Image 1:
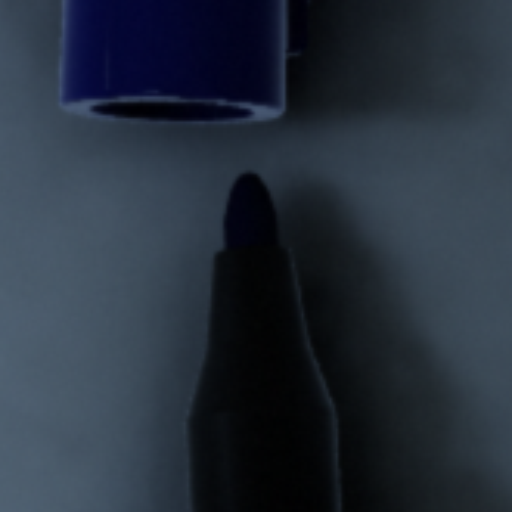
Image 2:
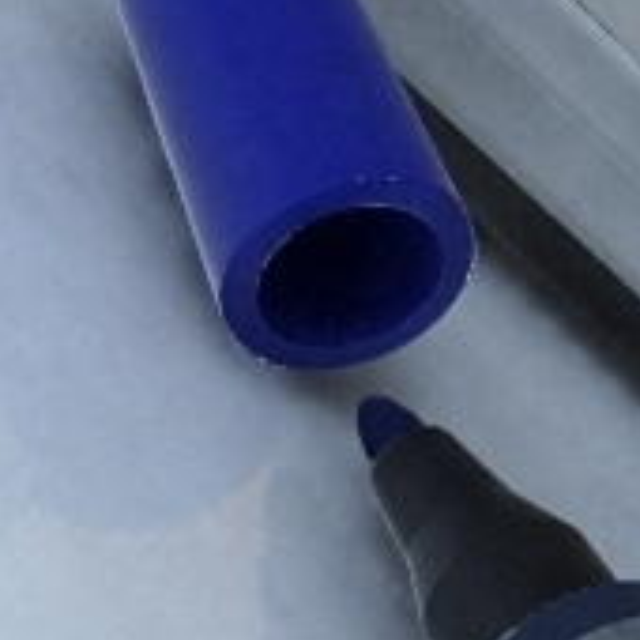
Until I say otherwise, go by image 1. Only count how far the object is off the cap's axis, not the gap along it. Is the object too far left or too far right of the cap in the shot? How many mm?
Right, 6.5 mm
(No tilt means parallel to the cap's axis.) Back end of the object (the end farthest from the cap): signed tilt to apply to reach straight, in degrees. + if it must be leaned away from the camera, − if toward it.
10°
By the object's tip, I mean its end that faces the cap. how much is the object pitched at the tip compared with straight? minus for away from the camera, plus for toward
-10°
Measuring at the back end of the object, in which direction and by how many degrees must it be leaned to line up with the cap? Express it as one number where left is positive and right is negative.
+5°
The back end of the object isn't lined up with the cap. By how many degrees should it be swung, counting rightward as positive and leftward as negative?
-5°
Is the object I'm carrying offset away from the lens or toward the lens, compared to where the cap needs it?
It's offset away from the lens.
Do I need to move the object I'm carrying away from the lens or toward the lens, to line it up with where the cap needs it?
I need to move it toward the lens.
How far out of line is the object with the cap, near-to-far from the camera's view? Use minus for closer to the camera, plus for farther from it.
+5.1 mm
